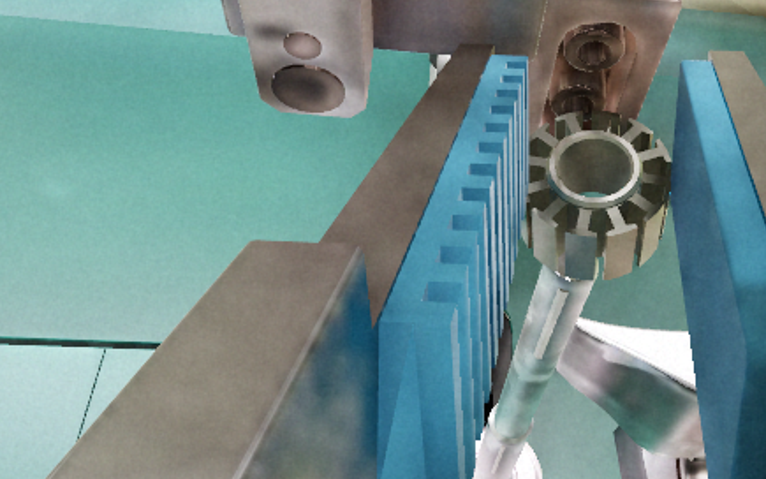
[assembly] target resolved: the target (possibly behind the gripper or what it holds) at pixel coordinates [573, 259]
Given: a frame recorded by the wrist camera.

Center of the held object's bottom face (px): (591, 221)
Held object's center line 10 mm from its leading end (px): (594, 172)
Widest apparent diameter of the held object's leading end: 144 px
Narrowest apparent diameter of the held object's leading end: 120 px
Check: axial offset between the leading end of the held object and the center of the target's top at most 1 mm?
No
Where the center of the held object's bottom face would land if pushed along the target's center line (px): (575, 262)
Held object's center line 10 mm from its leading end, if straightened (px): (609, 176)
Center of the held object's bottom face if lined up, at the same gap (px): (589, 218)
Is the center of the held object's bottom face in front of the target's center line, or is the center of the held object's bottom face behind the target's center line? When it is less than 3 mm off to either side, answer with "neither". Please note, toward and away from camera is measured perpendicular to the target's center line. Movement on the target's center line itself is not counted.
neither
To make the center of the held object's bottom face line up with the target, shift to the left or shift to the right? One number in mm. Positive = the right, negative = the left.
-0.3
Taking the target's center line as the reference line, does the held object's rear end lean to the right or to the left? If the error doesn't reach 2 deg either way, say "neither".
Left
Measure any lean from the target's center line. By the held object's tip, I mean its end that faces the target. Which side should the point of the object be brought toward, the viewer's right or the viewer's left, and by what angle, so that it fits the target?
The viewer's left, 10°
